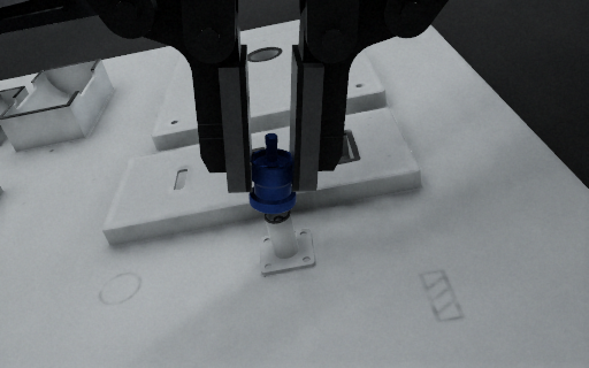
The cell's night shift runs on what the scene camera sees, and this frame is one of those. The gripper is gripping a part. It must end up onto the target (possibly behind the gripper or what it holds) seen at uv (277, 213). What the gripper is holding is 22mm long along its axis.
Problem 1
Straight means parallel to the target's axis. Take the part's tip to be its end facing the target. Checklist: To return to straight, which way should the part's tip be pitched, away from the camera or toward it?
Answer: The tip should be pitched 2.9° away from the camera.

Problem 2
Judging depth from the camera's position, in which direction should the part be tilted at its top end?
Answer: Toward the camera's position

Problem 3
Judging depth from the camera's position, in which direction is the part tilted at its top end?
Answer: Away from the camera's position

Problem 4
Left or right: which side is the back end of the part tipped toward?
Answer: Right

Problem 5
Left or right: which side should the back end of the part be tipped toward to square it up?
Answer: Left
